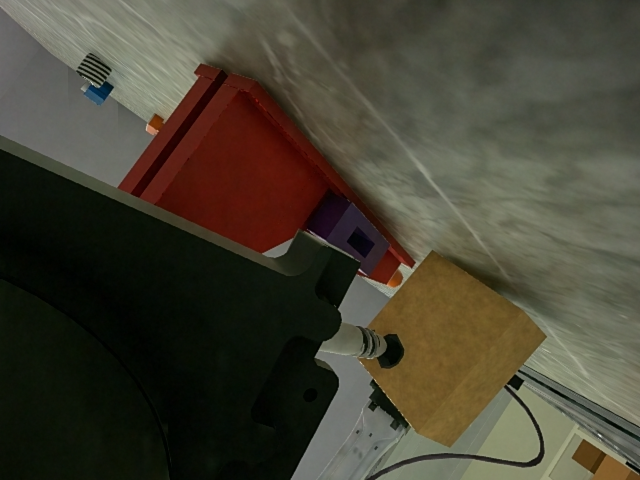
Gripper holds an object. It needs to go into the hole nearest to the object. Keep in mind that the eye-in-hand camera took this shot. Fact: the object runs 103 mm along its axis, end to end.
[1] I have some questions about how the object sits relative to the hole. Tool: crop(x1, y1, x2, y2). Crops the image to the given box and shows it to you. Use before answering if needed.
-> crop(330, 280, 430, 380)
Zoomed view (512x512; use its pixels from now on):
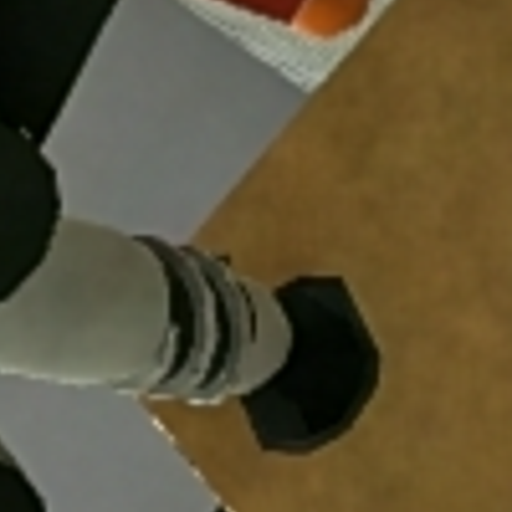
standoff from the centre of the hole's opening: 6 mm
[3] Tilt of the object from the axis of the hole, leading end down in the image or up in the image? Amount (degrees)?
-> up, 12.7 deg
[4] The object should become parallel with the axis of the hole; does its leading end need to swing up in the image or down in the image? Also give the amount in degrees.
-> down, 12.7 deg
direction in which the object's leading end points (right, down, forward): [0.73, 0.29, 0.62]
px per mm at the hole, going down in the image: 10.2
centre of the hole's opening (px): (302, 363)
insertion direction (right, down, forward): [0.64, 0.49, 0.59]
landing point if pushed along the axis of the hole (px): (300, 362)
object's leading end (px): (264, 340)
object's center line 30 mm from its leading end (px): (50, 295)
